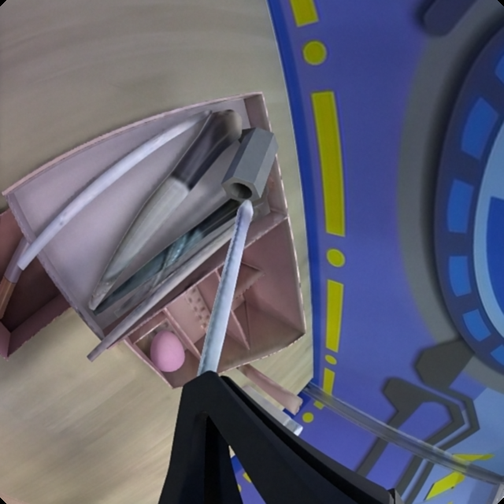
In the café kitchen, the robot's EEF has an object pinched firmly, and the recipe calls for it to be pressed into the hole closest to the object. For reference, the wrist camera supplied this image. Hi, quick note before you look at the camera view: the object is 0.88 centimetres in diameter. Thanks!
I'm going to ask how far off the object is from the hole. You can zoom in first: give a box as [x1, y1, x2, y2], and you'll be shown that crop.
[200, 160, 300, 260]
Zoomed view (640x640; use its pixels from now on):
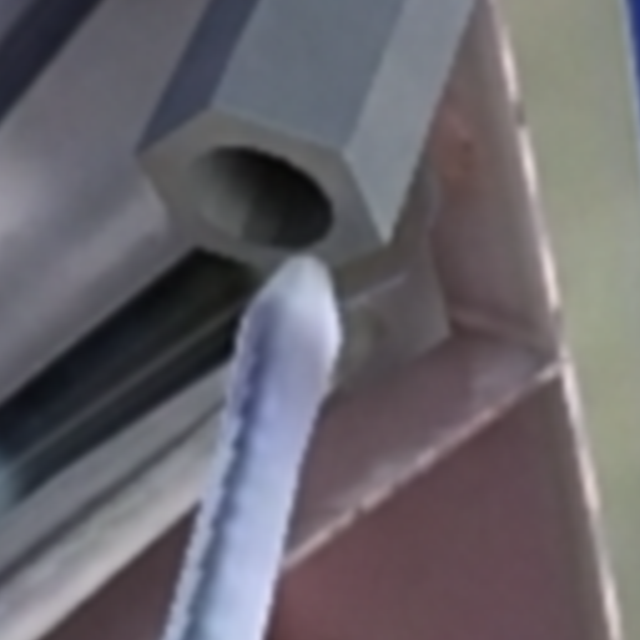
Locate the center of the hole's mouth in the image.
(259, 199)
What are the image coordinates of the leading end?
(306, 271)
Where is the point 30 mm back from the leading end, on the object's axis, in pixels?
(241, 525)
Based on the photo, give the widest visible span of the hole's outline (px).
157 px
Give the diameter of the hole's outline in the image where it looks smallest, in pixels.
91 px
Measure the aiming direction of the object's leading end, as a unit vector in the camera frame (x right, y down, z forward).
[0.16, -0.79, 0.59]
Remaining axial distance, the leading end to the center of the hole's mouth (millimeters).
3.2 mm
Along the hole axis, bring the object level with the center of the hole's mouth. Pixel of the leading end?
(316, 244)
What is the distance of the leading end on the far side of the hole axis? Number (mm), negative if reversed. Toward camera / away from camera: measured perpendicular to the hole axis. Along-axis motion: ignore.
3.4
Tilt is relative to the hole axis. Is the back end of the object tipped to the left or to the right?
right
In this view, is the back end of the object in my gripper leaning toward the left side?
No
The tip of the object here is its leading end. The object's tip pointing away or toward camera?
away
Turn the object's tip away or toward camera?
toward
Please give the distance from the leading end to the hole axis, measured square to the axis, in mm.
7.2 mm
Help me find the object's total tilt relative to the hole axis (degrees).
14°
